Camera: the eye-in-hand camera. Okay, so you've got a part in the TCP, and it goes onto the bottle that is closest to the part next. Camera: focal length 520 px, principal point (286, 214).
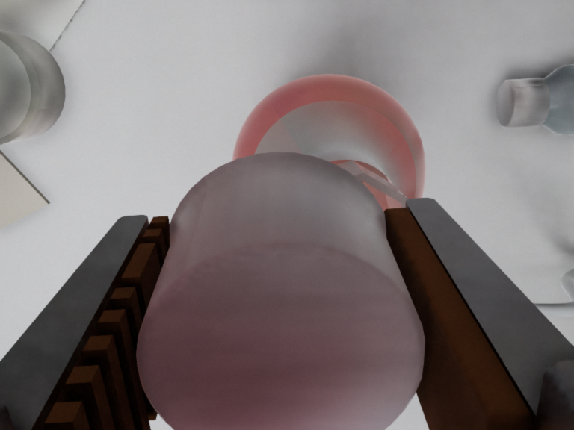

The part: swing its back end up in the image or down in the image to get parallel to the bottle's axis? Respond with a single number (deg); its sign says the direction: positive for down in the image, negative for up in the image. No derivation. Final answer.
-13
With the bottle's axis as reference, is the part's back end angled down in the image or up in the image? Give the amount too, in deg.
down, 13 degrees
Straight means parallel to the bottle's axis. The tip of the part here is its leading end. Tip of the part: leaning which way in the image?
Left
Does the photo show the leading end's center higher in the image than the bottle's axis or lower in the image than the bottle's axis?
higher
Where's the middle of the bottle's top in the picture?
(353, 237)
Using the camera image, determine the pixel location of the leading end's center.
(279, 259)
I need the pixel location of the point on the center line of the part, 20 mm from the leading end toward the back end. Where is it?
(281, 356)
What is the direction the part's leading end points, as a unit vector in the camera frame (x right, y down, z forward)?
[-0.02, -0.44, 0.90]
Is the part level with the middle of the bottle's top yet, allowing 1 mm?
no
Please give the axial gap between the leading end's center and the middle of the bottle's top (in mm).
25 mm
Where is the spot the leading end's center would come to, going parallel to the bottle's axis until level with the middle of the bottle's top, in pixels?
(281, 218)
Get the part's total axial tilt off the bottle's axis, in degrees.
13 degrees
